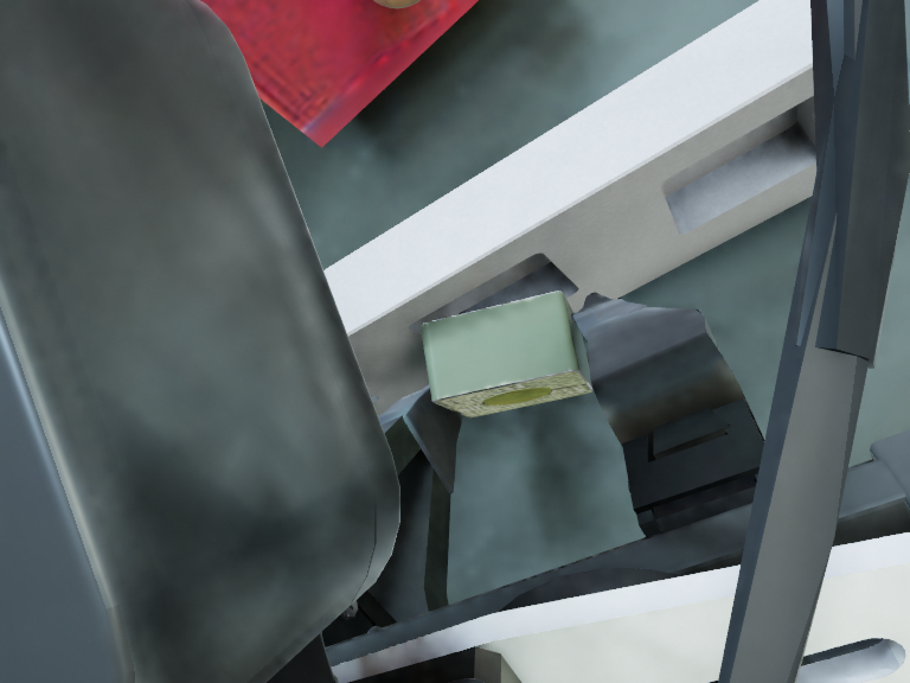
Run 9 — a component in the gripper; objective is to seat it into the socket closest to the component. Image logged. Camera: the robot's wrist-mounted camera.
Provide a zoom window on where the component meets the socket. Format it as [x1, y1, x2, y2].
[270, 200, 630, 560]
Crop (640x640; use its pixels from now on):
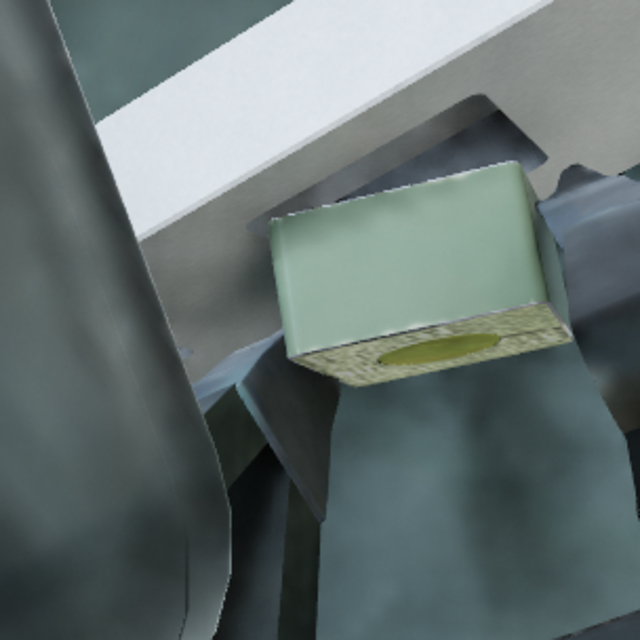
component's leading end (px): (416,219)
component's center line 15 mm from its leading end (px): (433,313)
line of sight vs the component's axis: 74°
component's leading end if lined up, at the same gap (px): (417,219)
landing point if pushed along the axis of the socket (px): (403,191)
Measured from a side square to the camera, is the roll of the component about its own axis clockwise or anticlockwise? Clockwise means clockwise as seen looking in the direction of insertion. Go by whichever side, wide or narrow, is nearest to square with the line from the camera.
anticlockwise
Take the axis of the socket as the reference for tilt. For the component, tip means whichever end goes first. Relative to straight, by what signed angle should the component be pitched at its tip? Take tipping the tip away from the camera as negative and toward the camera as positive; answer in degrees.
-3°
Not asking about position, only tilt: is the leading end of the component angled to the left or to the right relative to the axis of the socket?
right
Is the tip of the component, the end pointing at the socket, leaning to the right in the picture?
Yes
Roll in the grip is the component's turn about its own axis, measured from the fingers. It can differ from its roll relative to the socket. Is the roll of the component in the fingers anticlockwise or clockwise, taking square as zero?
clockwise
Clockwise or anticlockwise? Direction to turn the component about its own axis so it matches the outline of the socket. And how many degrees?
anticlockwise, 8°
